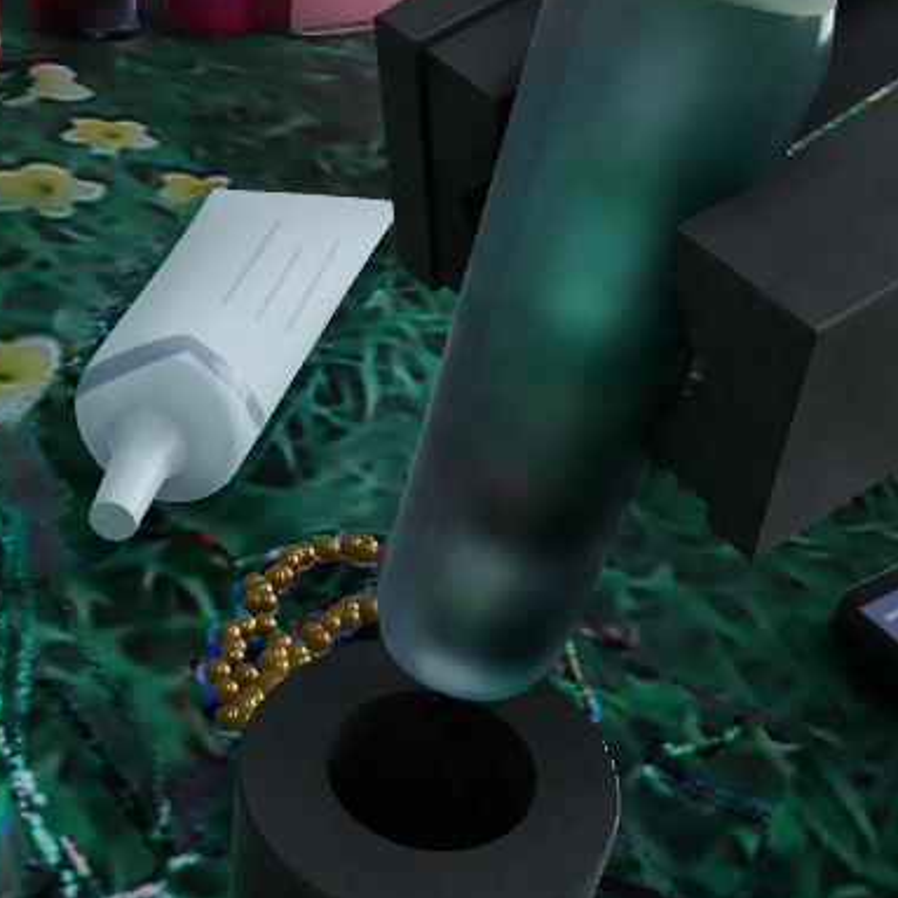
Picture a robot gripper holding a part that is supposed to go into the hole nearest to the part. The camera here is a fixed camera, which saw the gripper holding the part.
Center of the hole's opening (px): (432, 766)
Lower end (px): (464, 635)
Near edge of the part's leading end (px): (451, 700)
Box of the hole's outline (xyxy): [325, 690, 536, 851]
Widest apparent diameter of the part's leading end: 183 px
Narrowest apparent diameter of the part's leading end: 124 px
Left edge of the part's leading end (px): (376, 609)
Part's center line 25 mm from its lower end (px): (544, 417)
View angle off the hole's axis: 42°
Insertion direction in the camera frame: [-0.15, 0.73, 0.67]

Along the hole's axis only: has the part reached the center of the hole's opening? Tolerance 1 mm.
No
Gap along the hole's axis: 18 mm
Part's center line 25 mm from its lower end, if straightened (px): (512, 403)
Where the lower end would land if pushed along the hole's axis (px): (437, 766)

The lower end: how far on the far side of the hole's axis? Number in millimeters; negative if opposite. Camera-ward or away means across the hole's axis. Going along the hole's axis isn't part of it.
0

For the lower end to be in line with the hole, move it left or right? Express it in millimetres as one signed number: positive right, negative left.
-1

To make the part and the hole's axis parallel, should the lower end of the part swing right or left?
Right

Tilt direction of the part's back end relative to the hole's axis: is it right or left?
Right

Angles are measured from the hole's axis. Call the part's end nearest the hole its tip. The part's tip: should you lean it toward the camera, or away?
toward

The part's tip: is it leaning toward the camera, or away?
away
